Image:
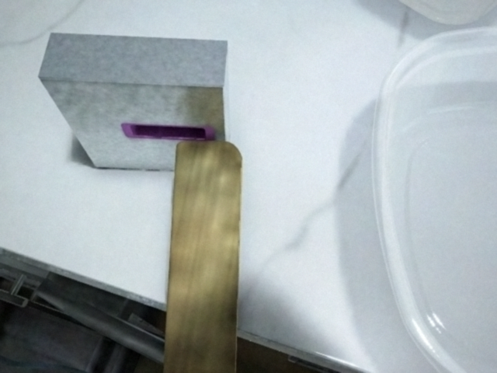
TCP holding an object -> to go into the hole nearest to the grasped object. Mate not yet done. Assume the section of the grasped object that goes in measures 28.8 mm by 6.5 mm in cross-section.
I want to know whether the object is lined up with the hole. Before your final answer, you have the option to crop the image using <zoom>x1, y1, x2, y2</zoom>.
<zoom>90, 70, 370, 350</zoom>
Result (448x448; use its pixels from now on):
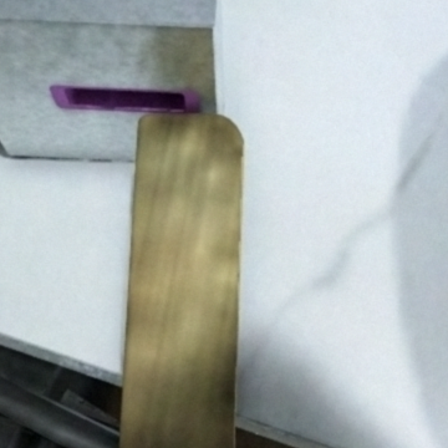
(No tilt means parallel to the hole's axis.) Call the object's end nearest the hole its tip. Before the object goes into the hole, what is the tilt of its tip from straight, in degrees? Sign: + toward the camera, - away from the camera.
-5.3°
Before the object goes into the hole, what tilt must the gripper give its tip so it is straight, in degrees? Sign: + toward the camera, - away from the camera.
+5.3°
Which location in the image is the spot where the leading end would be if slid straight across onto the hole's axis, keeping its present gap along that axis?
[125, 105]
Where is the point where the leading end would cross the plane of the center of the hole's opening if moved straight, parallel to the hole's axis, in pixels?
[194, 111]
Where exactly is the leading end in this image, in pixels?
[193, 117]
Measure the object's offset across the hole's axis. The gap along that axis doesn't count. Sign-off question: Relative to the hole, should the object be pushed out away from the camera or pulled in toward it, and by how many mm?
In toward the camera, 2 mm
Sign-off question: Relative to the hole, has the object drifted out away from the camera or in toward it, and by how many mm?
Out away from the camera, 2 mm
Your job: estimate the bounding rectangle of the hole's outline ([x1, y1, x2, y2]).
[62, 87, 186, 112]
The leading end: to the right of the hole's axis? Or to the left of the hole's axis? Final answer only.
right
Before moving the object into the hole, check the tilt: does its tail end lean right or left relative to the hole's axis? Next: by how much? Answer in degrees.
right, 0.5°
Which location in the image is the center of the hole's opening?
[126, 100]
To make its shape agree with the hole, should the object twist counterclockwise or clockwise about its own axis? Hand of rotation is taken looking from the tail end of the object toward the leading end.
counterclockwise
